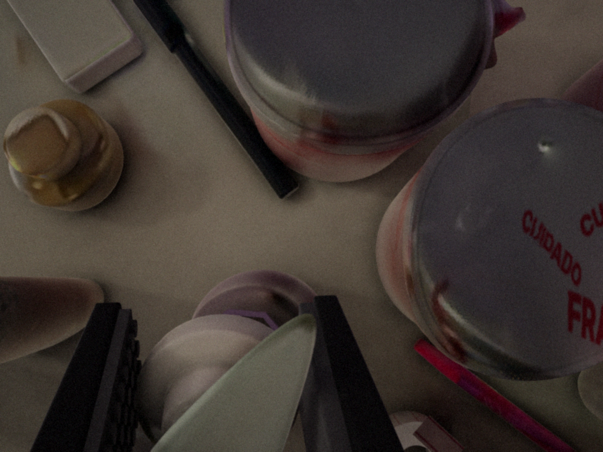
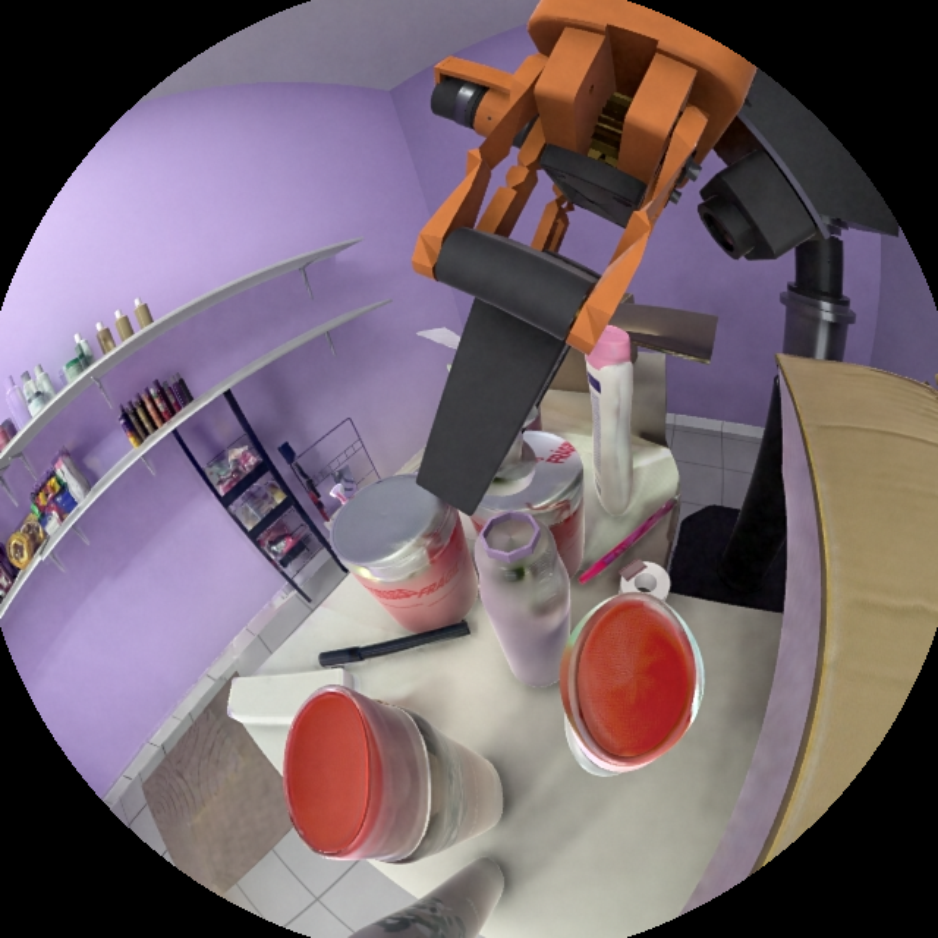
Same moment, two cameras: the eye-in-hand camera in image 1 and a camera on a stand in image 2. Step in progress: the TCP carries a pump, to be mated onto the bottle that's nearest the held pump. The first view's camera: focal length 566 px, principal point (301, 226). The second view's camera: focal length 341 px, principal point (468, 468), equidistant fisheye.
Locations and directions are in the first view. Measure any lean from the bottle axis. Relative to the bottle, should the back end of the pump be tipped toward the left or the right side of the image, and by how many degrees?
Toward the left side, 5 degrees
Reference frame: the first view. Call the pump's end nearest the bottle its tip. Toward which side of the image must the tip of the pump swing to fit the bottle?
Right
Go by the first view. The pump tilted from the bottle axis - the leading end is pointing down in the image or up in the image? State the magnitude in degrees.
22° up
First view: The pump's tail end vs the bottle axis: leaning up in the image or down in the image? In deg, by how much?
22° down
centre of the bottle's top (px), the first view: (242, 358)
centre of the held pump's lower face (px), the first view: (223, 382)
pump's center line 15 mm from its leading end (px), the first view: (219, 429)
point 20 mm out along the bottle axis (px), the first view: (233, 370)
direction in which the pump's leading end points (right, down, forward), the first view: [-0.09, -0.29, 0.95]
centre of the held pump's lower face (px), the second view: (491, 466)
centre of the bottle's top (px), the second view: (509, 531)
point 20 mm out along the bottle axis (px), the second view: (500, 497)
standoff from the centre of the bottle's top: 36 mm
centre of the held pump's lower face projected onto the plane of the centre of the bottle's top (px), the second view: (508, 531)
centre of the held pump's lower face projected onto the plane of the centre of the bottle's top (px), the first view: (241, 357)
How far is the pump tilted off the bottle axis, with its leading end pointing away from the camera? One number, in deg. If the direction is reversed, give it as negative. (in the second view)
7
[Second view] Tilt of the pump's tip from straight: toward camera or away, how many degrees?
Away, 7°
